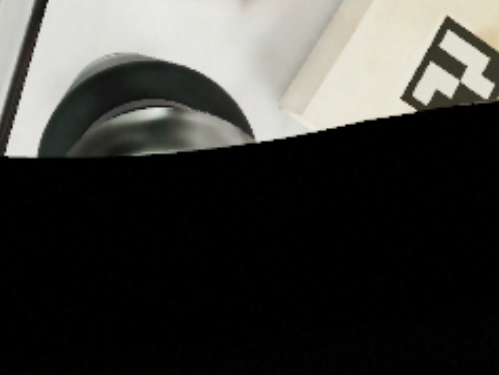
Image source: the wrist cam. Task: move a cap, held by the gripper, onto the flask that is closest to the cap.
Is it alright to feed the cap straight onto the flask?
Not yet. Swing the cap's tail end 4° right and 21° up in the image, pivoting on its leading end. Then push it straight on.
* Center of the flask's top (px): (157, 196)
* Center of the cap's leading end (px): (165, 211)
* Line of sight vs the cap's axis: 33°
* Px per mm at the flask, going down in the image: 3.7
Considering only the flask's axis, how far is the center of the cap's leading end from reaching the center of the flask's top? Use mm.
Can't tell exactly from nearly end-on: probably 10 to 33 mm. A look from the side would settle it.
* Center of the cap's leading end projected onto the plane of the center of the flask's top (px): (159, 197)
